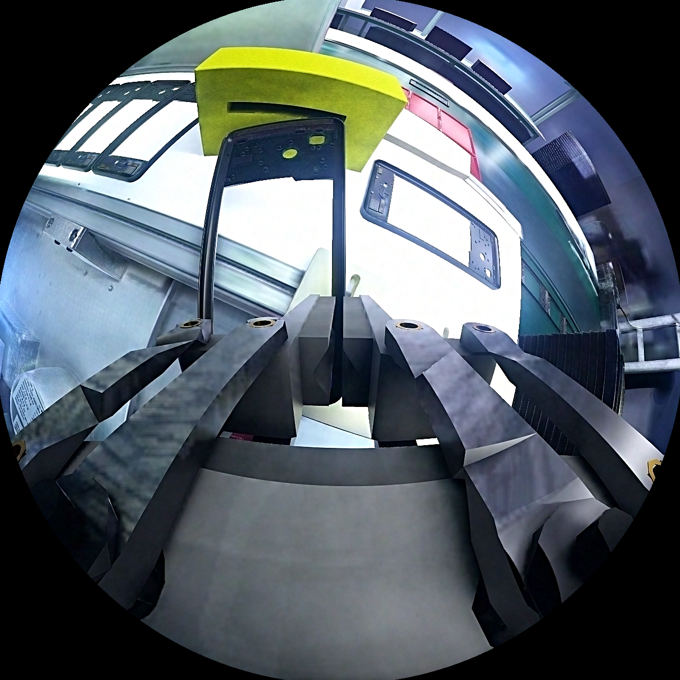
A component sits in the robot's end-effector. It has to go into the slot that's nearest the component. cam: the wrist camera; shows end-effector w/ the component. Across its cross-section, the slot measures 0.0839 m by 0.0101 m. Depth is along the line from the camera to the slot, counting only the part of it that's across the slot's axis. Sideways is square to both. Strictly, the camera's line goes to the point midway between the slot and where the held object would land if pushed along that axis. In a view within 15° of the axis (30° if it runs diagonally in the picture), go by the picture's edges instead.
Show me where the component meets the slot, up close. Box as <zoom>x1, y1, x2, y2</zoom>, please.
<zoom>150, 30, 470, 350</zoom>
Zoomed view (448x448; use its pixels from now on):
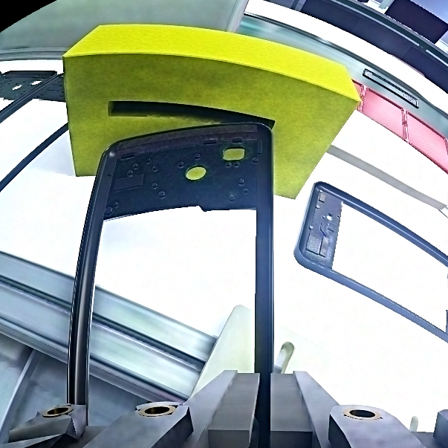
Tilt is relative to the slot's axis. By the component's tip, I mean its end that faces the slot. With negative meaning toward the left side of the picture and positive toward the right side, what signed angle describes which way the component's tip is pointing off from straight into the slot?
-3°
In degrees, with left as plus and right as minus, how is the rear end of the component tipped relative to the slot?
-3°
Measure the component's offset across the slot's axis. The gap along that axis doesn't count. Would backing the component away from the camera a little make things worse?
Yes
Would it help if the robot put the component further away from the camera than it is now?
No
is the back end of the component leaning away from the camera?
yes
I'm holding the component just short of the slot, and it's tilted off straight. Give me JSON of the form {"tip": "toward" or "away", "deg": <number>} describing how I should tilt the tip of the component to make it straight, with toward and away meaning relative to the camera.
{"tip": "away", "deg": 10}
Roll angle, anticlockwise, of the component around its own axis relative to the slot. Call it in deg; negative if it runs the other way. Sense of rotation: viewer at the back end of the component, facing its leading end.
19
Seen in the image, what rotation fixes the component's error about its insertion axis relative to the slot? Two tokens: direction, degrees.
clockwise 19
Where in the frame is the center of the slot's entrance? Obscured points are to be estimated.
(190, 112)
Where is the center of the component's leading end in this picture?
(185, 131)
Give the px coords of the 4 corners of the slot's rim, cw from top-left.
(108, 101), (275, 120), (269, 134), (108, 116)
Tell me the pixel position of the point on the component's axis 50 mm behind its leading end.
(173, 211)
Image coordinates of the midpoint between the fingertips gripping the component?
(264, 404)
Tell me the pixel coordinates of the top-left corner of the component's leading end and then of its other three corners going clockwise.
(113, 140), (261, 121), (262, 130), (118, 148)
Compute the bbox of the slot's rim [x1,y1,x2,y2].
[108, 101, 275, 134]
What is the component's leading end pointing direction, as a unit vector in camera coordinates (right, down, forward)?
[0.00, -1.00, -0.08]
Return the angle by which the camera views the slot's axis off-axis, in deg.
30 degrees
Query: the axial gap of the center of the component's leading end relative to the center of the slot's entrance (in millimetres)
16.7 mm
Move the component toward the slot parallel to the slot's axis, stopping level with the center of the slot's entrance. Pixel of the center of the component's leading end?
(190, 115)
